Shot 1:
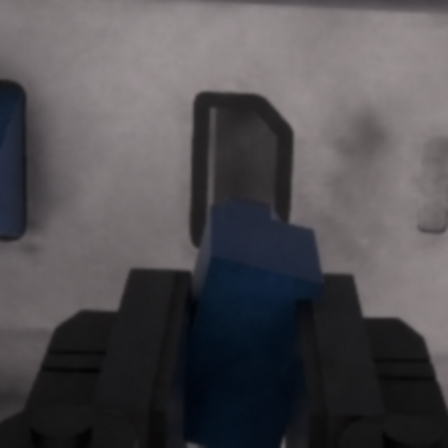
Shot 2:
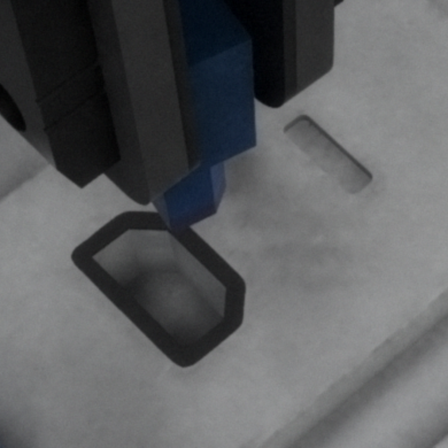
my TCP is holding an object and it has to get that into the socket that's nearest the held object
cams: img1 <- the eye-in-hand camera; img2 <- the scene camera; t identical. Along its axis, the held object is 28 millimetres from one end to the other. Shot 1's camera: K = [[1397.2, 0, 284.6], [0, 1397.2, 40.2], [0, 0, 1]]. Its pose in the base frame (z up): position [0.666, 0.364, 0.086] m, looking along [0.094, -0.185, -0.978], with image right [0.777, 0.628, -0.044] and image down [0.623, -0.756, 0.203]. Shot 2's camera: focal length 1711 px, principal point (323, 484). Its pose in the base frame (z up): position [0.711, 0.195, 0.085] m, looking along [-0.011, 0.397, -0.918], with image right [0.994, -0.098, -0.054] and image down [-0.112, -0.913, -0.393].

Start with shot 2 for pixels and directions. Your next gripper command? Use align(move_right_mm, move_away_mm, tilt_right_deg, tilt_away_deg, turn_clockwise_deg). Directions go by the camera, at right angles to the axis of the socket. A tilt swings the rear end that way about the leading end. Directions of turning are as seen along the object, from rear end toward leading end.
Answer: align(-3.6, 2.1, -3, -2, 0)
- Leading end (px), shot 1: (242, 267)
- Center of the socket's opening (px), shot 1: (241, 173)
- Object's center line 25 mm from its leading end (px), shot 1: (240, 350)
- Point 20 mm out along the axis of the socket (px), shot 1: (230, 219)
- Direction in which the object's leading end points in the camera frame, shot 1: [-0.02, -0.20, 0.98]
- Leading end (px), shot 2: (168, 164)
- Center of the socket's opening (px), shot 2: (166, 279)
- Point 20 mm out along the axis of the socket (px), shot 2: (143, 193)
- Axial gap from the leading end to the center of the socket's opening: 27.5 mm
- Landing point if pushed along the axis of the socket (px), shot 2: (197, 285)
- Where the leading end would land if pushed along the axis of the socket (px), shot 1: (256, 198)
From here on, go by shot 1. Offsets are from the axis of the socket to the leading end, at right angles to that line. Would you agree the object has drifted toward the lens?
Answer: No
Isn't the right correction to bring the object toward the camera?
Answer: Yes
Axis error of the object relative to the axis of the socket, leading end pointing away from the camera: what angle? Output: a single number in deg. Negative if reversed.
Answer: 1
